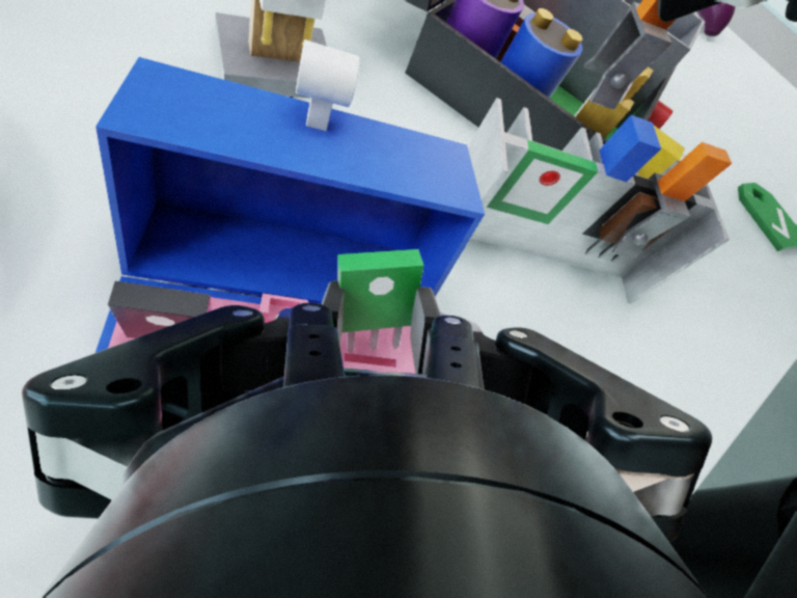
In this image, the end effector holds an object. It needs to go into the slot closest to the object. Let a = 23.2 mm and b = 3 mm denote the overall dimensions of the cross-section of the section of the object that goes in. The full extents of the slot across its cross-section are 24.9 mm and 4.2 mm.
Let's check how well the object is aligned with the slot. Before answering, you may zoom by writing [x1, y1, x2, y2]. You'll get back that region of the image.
[290, 200, 490, 400]
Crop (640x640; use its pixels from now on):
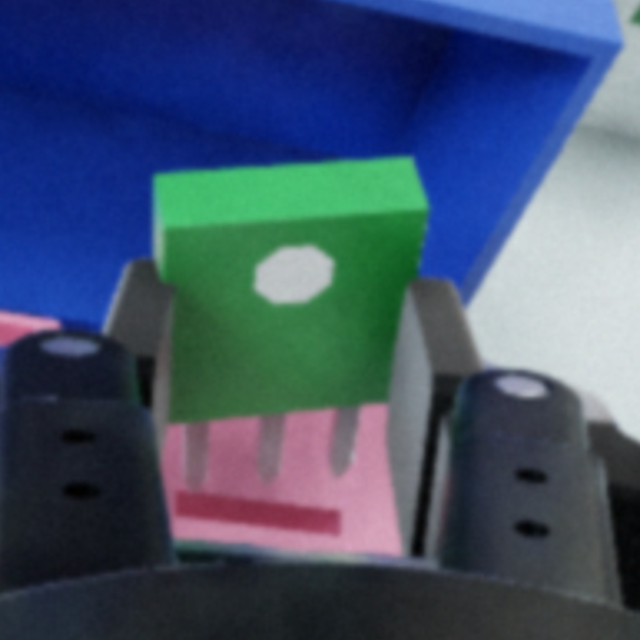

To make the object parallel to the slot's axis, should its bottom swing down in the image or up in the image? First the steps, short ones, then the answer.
Bottom at [266, 482]
50 mm back along its center line: [289, 216]
If it were straight, that would be at [389, 307]
The difference has a component of 86.4 px up in the image
At about 7.57 px/mm, that's 86.4 / 7.57 = 11.4 mm
Its top leans asin(11.4 / 50) = 13° that way, so its bottom points down in the image
Answer: Up

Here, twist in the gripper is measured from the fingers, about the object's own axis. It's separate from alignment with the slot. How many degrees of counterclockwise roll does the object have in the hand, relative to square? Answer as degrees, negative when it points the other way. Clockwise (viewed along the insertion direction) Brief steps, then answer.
Across its bottom, its midline runs from [188, 491] to [343, 474]
Square in the fingers, that would run from [187, 477] to [344, 488]
So it's rolled about 13° counterclockwise
Answer: 13

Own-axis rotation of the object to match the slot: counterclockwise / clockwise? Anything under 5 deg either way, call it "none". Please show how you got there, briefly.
Across its bottom, its midline runs from [188, 491] to [343, 474]
Matched to the slot, that would run from [187, 481] to [344, 483]
So it's rolled about 9° counterclockwise
Answer: Clockwise

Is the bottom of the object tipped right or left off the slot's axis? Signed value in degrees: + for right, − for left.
13

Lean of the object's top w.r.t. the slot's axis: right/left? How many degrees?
Left, 13 deg

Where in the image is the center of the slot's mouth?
[259, 513]

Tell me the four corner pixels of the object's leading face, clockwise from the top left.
[187, 485], [341, 469], [344, 479], [188, 496]

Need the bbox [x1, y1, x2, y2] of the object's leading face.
[187, 469, 344, 496]

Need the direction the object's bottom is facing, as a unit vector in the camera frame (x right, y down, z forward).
[-0.09, 0.68, 0.72]

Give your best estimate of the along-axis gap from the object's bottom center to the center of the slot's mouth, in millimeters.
11.0 mm

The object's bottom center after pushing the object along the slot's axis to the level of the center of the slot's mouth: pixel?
[245, 512]
